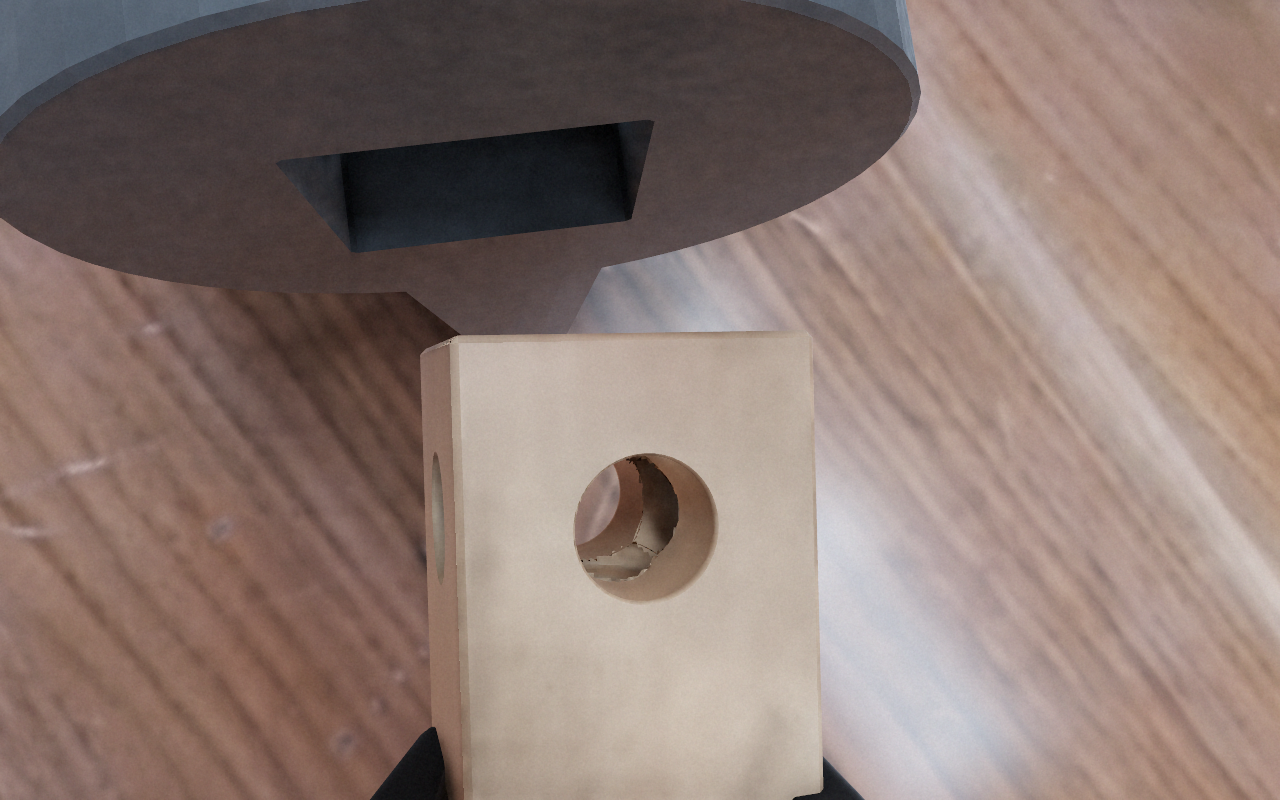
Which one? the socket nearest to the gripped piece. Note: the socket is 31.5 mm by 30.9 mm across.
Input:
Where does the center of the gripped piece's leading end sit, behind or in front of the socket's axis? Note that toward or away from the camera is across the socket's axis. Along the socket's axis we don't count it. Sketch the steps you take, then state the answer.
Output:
Leading end at [596, 340], socket at [482, 195]
Gap along the axis ≈ 15.9 mm
Pushed straight in, it lands at [572, 171]
Its miss has a component of 13.4 px toward the viewer
Scale that way ≈ 3.21 px/mm
Offset = 13.4 / 3.21 = 4.2 mm
Final answer: in front

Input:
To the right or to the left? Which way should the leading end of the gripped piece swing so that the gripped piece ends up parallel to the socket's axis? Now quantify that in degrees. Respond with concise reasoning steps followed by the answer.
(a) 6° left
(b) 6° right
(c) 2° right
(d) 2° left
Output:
Leading end at [596, 340]
30 mm back along its center line: [605, 666]
If it were straight, that would be at [641, 671]
The difference has a component of 34.2 px to the left
At about 11.06 px/mm, that's 34.2 / 11.06 = 3.1 mm
Its back end leans asin(3.1 / 30) = 6° that way, so its leading end points to the right
Final answer: a

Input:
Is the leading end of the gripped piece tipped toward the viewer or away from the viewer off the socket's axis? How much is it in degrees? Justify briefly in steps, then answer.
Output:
If it were straight, the gripped piece would be seen about 82° from end-on
It's seen about 88° from end-on
Its back end leans 88 - 82 = 6° away from the viewer, so its leading end points toward the viewer
Final answer: toward, 6°

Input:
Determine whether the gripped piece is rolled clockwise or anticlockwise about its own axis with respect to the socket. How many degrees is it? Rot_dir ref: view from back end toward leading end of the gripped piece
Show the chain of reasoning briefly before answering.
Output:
Across its leading end, its midline runs from [432, 343] to [746, 337]
Matched to the socket, that would run from [432, 344] to [755, 336]
So it's rolled about 11° clockwise
Final answer: clockwise, 11°

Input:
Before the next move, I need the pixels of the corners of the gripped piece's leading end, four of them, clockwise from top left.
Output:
[419, 349], [450, 335], [815, 329], [694, 344]

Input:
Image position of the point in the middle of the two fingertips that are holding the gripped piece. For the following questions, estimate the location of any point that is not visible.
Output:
[606, 766]

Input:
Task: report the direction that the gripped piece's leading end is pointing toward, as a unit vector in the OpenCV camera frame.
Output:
[-0.03, -1.00, -0.02]

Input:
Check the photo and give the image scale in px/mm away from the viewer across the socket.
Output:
3.1

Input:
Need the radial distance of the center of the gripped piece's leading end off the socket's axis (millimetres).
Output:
9.7 mm
